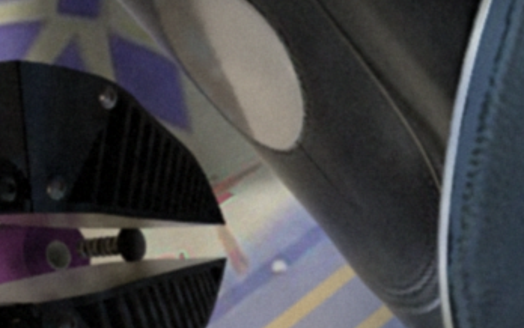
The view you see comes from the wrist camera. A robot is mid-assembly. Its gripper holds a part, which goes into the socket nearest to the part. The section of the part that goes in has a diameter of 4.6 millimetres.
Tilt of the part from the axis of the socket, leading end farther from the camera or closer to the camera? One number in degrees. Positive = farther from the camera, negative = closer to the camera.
-6.4
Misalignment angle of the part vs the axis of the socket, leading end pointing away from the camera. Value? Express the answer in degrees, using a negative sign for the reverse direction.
-6.4
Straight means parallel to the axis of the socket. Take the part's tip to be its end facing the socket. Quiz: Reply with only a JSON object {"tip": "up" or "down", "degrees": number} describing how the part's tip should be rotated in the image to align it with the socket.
{"tip": "down", "degrees": 4.4}
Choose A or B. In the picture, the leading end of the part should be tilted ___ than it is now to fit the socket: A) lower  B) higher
A
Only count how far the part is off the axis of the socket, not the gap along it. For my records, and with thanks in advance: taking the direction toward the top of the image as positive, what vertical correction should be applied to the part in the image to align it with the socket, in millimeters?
-0.6 mm
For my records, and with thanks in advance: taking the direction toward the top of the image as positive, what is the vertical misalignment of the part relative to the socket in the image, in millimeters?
+0.6 mm
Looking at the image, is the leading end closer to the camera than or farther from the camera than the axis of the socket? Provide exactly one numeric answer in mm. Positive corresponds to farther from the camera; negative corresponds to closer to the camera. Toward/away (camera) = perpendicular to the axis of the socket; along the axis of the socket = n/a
-2.9
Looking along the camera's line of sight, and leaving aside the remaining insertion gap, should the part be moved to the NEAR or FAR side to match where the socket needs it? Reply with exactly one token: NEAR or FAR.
FAR
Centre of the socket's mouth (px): [58, 255]
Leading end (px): [75, 249]
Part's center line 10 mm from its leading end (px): [115, 245]
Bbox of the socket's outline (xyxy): [47, 242, 69, 268]
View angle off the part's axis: 51.8°
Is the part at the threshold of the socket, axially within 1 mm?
No
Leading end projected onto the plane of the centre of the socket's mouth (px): [47, 254]
